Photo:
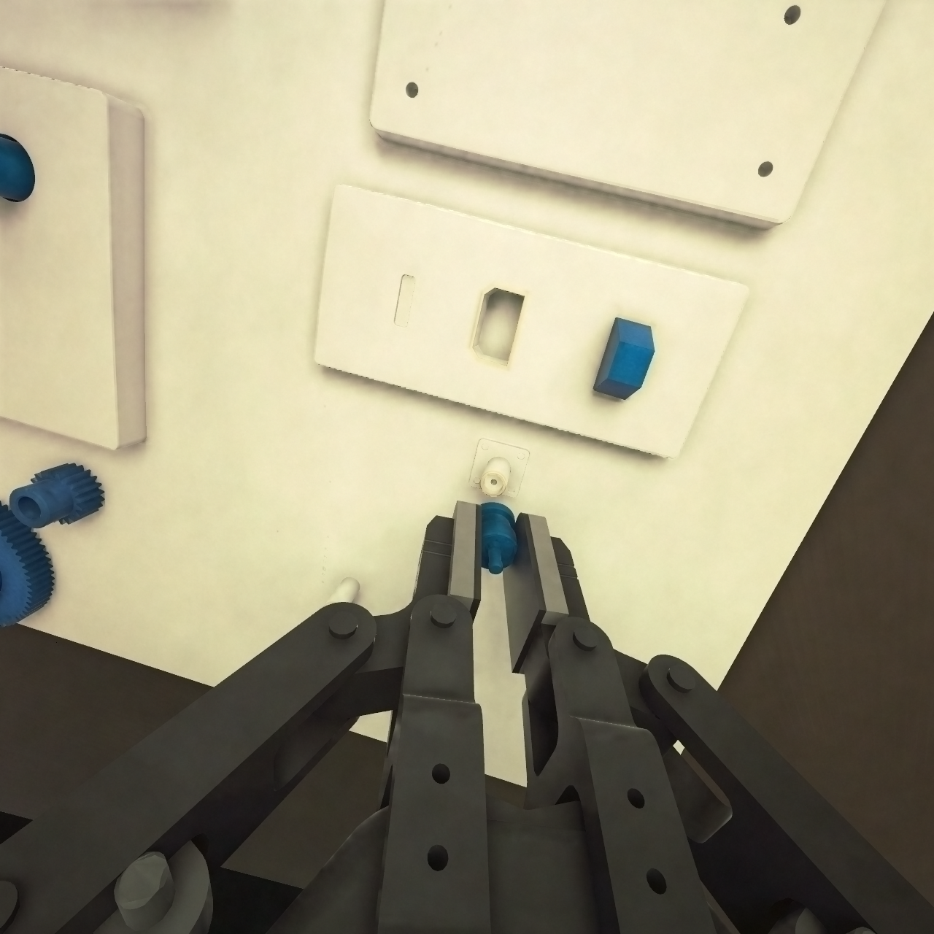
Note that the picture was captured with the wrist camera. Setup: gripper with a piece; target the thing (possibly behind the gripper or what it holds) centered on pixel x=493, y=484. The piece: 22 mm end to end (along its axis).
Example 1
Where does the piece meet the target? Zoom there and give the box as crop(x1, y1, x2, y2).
crop(390, 440, 570, 620)
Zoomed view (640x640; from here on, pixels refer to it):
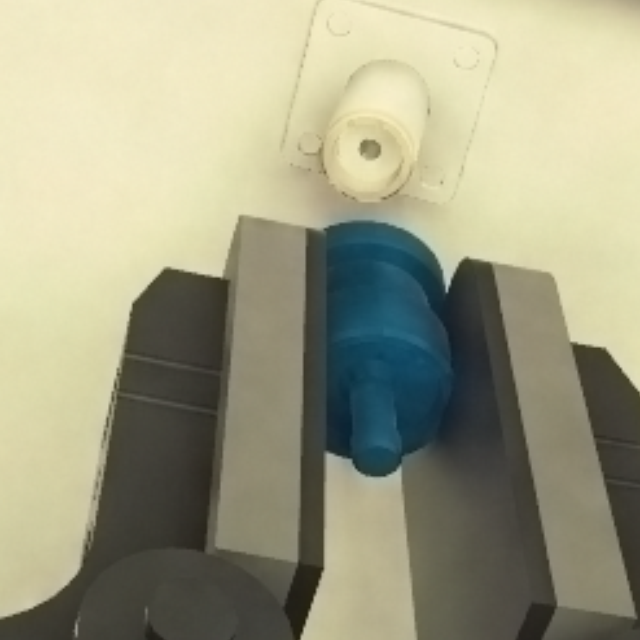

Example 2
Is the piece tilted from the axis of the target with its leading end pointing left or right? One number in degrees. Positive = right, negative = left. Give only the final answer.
-11

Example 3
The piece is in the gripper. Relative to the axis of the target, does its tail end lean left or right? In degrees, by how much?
11 deg right

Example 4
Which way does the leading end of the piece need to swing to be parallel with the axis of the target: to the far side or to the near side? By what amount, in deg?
10 deg to the far side

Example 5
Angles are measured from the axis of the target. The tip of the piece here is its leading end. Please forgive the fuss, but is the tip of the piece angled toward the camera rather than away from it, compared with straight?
Yes

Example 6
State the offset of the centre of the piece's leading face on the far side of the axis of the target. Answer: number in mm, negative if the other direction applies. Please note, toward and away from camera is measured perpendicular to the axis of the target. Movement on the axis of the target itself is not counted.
9.4

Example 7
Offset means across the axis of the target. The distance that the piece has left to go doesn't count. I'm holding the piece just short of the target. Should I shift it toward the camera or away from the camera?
I should shift it toward the camera.

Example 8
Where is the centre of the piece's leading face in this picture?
x=361, y=283

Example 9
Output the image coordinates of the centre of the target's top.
x=367, y=158

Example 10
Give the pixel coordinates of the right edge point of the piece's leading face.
x=442, y=295

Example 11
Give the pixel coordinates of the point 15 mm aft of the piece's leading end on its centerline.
x=370, y=400

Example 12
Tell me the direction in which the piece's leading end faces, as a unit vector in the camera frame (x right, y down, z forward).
[0.00, -0.50, 0.86]

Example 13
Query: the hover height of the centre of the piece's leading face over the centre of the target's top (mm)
4.4
